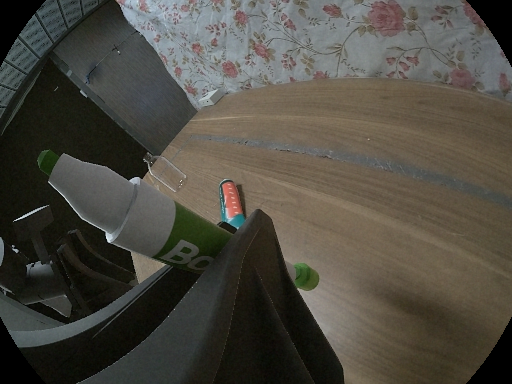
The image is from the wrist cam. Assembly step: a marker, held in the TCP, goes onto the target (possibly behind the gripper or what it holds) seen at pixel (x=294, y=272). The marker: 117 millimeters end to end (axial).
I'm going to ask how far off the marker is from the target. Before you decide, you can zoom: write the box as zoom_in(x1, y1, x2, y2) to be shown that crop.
zoom_in(240, 240, 340, 340)
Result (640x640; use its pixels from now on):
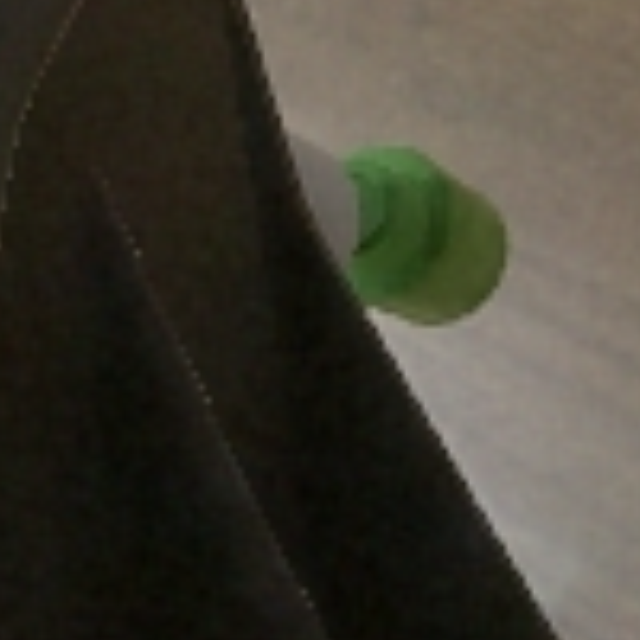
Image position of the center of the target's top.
(351, 209)
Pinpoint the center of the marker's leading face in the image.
(273, 227)
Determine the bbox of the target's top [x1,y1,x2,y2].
[302, 157, 403, 261]
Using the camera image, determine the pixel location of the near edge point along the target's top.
(397, 230)
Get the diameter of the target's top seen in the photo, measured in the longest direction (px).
109 px
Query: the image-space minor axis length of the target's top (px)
96 px
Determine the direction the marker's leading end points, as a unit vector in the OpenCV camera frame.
[0.52, 0.48, 0.71]
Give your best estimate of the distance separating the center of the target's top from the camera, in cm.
12.6 cm
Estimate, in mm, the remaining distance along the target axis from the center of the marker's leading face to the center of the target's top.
10.9 mm
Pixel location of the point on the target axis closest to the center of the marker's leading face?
(307, 185)
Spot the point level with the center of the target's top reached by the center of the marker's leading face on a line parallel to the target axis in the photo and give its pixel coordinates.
(319, 248)
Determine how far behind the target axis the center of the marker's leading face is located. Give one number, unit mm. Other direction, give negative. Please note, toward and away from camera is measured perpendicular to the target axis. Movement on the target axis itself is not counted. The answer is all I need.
1.1
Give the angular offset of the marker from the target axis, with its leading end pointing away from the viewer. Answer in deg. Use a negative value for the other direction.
2.7
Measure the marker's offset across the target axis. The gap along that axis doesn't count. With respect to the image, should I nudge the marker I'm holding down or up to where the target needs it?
up
